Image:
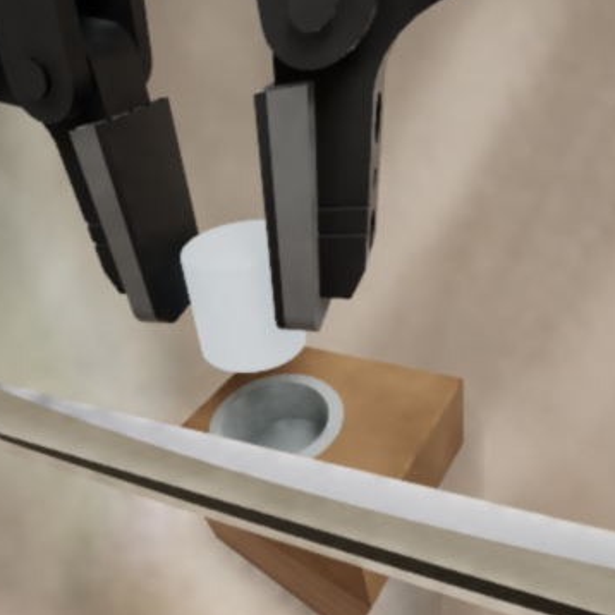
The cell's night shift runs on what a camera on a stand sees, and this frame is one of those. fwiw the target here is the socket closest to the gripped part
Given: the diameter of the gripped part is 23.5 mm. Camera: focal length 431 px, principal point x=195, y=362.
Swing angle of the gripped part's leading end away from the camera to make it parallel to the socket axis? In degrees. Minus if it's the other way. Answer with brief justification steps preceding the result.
Leading end at x=252, y=341
20 mm back along its center line: x=240, y=259
If it were straight, that would be at x=227, y=262
The difference has a component of 0.7 px towards the camera
At about 1.86 px/mm, that's 0.7 / 1.86 = 0.4 mm
Its rear end leans asin(0.4 / 20) = 1° that way, so its leading end points away from the camera
=> -1
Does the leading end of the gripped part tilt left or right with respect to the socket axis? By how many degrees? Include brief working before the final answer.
Leading end at x=252, y=341
20 mm back along its center line: x=240, y=259
If it were straight, that would be at x=227, y=262
The difference has a component of 13.6 px right
At about 5.0 px/mm, that's 13.6 / 5.0 = 2.7 mm
Its rear end leans asin(2.7 / 20) = 8° that way, so its leading end points left
=> 8° left
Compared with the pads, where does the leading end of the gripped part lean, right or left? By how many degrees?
0°
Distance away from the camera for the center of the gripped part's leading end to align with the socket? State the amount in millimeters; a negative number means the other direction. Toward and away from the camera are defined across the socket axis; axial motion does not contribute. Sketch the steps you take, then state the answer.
Leading end at x=252, y=341, socket at x=273, y=417
Gap along the axis ≈ 22.3 mm
Pushed straight in, it lands at x=275, y=411
Its miss has a component of 5.1 px away from the camera
Scale that way ≈ 2.69 px/mm
Offset = 5.1 / 2.69 = 1.9 mm
=> -1.9
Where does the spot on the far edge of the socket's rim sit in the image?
x=262, y=385
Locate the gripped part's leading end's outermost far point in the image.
x=244, y=316
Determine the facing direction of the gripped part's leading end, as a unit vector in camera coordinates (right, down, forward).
[0.20, 0.80, 0.56]
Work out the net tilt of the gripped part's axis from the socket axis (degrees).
8
